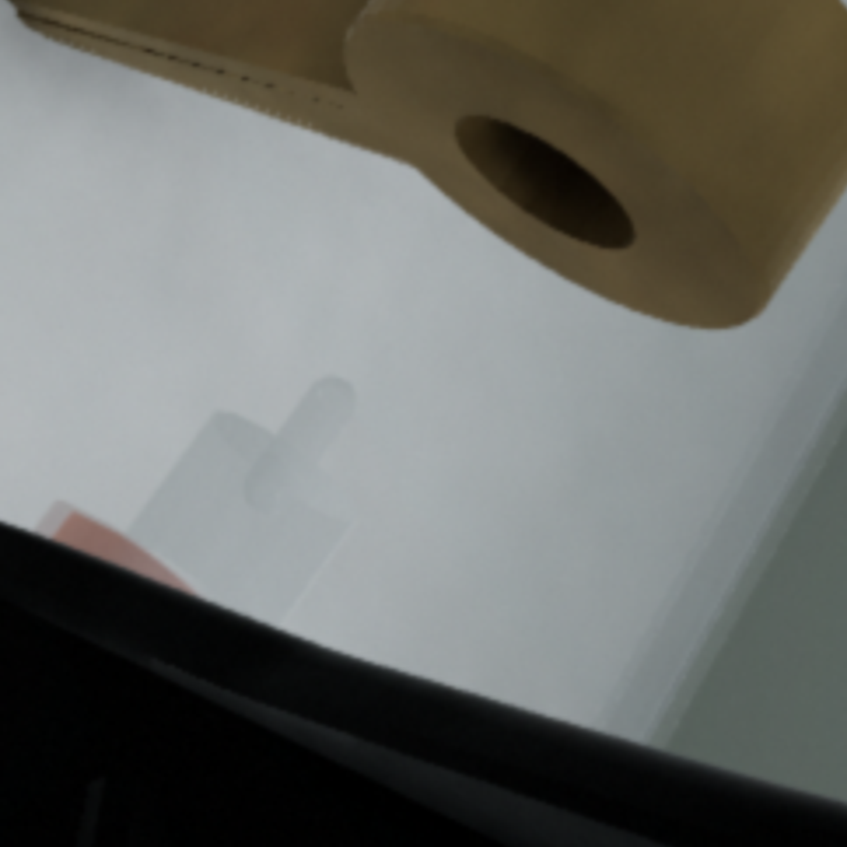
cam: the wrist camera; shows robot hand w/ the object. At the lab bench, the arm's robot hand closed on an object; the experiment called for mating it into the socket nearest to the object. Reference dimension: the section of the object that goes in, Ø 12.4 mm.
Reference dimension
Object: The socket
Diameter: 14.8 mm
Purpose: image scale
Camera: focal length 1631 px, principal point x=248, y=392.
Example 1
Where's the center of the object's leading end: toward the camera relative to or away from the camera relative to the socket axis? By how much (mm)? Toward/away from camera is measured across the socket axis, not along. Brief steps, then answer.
Leading end at x=346, y=381, socket at x=542, y=183
Gap along the axis ≈ 18.8 mm
Pushed straight in, it lands at x=496, y=171
Its miss has a component of 16.5 px away from the camera
Scale that way ≈ 4.52 px/mm
Offset = 16.5 / 4.52 = 3.7 mm
Final answer: Away, 3.7 mm

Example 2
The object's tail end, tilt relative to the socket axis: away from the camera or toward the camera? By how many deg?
Toward, 8°

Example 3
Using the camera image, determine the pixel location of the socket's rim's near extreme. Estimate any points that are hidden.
x=566, y=154

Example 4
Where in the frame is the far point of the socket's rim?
x=522, y=209

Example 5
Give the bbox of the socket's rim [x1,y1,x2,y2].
[454, 115, 634, 249]

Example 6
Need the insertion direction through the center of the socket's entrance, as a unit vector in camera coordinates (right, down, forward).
[0.58, -0.80, 0.12]

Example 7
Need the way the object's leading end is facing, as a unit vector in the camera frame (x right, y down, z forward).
[0.58, -0.77, 0.26]
